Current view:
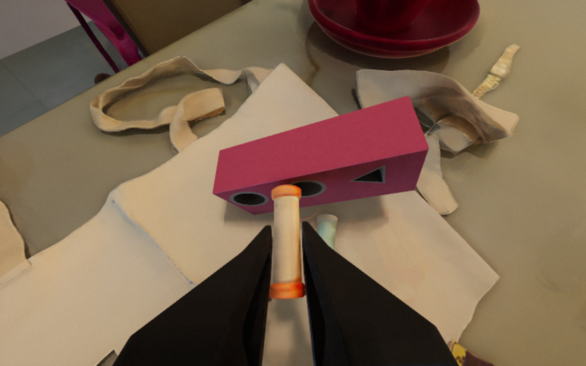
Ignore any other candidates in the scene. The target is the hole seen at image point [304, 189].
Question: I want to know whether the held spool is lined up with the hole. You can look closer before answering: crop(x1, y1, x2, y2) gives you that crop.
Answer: crop(130, 100, 370, 340)
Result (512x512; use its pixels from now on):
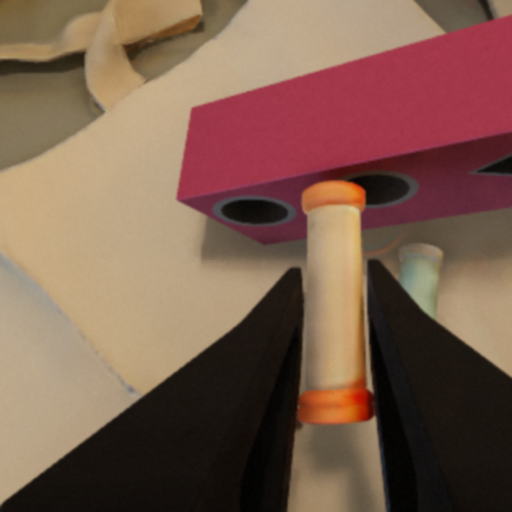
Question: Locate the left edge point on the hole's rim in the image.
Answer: [335, 192]
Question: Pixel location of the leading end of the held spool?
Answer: [333, 191]
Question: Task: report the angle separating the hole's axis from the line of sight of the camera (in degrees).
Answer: 66
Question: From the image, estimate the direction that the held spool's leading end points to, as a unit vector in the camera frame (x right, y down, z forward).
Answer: [-0.03, -0.91, 0.42]
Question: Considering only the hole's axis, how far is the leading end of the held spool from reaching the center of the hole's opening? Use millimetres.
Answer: 7.4 mm
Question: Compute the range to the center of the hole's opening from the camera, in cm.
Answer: 14.4 cm
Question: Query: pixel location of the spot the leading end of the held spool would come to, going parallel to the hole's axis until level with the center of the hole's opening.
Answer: [333, 169]
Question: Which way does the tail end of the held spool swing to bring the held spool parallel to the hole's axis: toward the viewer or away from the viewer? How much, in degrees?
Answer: 2 degrees toward
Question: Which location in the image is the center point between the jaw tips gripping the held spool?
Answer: [334, 282]
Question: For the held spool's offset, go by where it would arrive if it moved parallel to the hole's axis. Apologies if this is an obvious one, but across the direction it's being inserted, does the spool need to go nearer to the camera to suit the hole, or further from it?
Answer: further
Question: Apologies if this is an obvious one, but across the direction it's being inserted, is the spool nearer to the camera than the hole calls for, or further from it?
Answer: nearer
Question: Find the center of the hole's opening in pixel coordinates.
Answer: [372, 190]
